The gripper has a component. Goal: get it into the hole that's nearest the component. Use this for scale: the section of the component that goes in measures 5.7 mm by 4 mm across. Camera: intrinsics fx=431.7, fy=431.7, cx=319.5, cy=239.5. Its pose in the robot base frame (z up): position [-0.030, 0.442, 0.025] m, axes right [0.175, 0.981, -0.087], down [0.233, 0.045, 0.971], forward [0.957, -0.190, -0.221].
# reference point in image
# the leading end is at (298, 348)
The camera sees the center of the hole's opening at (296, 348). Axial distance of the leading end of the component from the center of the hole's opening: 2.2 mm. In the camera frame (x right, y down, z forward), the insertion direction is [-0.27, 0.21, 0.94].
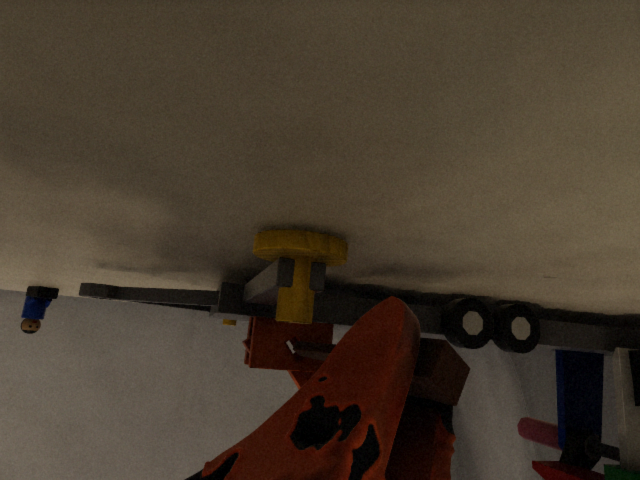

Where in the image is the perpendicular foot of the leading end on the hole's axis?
(297, 348)

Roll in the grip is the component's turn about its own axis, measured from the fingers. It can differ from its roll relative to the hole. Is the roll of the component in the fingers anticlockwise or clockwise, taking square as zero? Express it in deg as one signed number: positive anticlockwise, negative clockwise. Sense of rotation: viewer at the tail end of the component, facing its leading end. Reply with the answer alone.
1

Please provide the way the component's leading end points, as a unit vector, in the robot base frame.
[0.67, -0.75, -0.02]

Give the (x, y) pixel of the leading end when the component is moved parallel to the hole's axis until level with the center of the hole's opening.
(297, 348)

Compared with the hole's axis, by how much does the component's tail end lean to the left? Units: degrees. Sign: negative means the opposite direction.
-22

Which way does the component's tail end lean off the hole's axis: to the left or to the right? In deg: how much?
22° right

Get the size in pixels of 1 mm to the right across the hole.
2.4

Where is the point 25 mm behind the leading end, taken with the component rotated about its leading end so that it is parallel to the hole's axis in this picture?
(314, 350)

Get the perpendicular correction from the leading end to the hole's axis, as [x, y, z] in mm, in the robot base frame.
[-0.1, -0.2, 0.2]

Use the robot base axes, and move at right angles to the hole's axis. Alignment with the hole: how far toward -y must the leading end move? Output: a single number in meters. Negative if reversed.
0.0002

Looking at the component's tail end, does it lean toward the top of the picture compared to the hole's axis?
no

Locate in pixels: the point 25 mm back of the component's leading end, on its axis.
(338, 354)

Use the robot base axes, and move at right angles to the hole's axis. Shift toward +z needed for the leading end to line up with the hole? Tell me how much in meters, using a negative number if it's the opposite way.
0.0002

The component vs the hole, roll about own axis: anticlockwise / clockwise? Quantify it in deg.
20° anticlockwise

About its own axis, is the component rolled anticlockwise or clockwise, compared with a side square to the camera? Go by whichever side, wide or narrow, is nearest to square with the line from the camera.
clockwise

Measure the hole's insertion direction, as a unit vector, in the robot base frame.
[0.90, -0.43, 0.02]

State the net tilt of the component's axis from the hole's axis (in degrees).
23
